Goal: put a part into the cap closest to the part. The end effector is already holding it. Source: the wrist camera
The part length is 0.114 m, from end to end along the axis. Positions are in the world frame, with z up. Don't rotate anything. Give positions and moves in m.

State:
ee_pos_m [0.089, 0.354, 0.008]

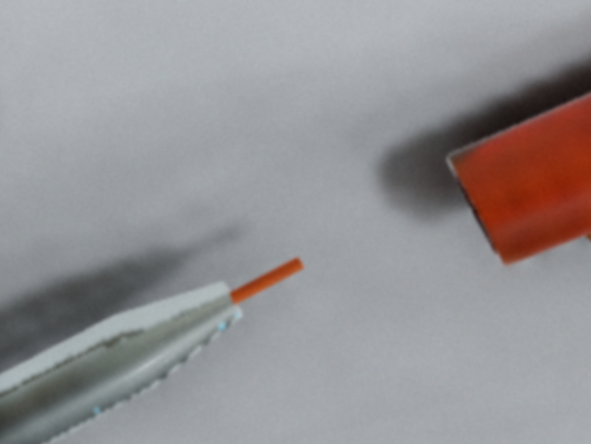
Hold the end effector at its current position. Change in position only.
[0.000, 0.000, 0.000]
